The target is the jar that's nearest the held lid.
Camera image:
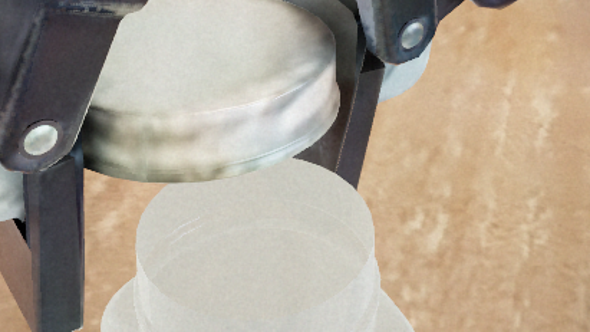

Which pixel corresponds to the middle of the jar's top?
(255, 228)
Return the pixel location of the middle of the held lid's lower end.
(194, 106)
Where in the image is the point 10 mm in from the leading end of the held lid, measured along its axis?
(189, 47)
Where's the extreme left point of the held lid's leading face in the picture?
(44, 116)
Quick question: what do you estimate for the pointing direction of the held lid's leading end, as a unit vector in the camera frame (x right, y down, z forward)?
[0.02, 0.90, 0.44]
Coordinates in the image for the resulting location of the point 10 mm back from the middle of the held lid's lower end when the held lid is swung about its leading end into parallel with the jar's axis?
(189, 51)
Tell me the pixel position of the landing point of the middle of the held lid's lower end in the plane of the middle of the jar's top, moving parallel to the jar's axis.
(199, 179)
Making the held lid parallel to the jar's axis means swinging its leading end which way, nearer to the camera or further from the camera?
Further
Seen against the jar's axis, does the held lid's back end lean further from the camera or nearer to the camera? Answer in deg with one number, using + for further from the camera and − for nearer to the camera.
6.9
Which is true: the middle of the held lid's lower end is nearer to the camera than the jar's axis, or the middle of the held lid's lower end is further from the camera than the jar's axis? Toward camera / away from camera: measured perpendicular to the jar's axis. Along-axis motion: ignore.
Further
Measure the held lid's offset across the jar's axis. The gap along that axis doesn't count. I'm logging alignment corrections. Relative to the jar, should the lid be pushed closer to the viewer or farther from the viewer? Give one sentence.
It should be pushed closer to the viewer.
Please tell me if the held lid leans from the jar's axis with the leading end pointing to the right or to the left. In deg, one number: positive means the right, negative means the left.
0.4
